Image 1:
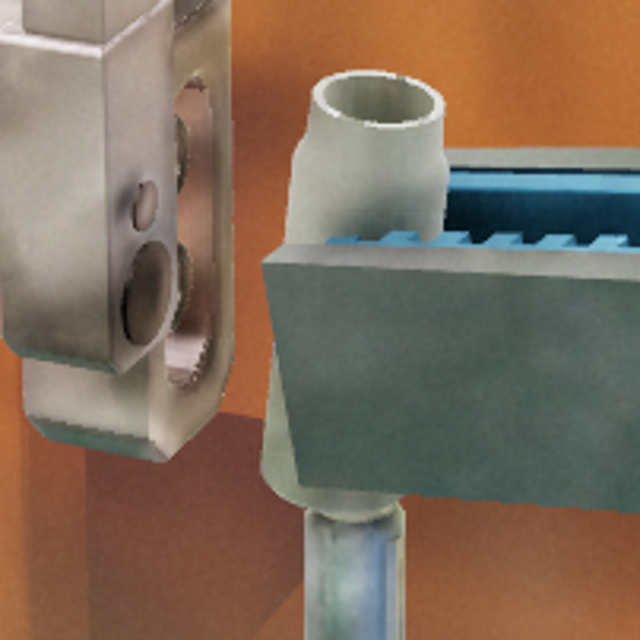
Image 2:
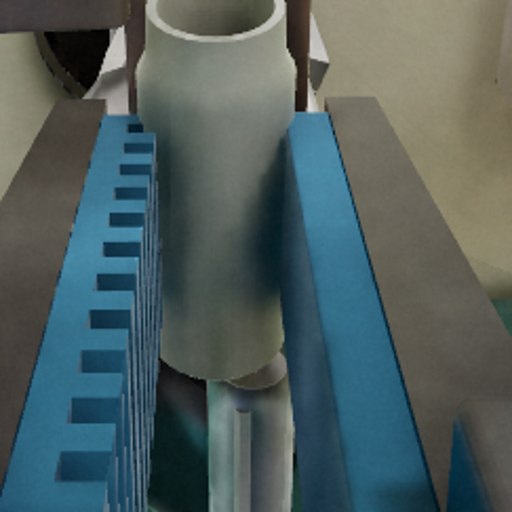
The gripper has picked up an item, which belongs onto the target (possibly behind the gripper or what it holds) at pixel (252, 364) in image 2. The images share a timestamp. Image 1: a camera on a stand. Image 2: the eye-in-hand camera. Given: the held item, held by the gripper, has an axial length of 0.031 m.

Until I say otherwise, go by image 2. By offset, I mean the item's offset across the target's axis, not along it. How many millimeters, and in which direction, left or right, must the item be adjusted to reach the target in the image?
2.9 mm, right
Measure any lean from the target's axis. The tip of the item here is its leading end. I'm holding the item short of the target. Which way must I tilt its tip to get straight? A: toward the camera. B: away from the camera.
A
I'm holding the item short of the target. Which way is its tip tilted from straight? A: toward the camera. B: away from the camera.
B
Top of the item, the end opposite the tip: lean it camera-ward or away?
Away
